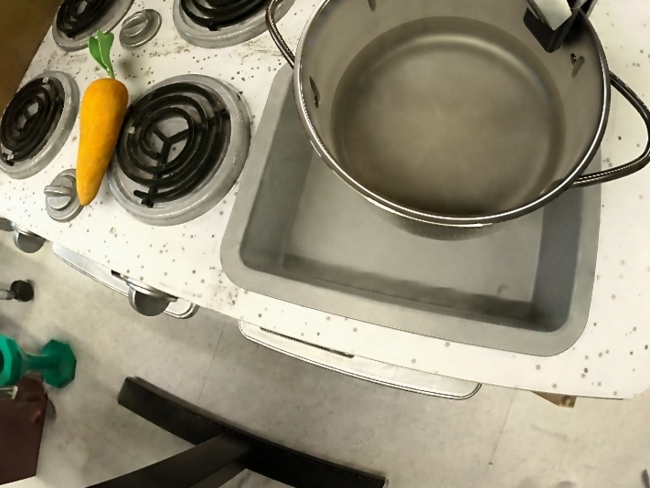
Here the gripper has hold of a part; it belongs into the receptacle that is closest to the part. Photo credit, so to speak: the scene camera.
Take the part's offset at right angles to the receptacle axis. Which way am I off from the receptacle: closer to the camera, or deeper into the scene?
Deeper into the scene.
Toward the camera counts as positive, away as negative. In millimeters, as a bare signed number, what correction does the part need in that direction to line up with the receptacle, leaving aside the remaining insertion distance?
7.9
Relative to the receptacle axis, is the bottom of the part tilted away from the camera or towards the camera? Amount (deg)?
0°
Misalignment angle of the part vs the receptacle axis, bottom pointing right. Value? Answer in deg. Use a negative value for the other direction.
1
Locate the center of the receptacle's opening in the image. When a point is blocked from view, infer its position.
[422, 184]
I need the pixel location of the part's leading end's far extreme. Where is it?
[450, 43]
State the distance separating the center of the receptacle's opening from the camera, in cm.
28.0 cm
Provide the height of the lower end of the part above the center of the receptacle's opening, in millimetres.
70.1 mm
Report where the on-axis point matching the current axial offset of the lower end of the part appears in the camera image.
[425, 139]
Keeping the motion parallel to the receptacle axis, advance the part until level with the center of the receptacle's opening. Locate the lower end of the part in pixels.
[440, 174]
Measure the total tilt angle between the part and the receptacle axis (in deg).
1°
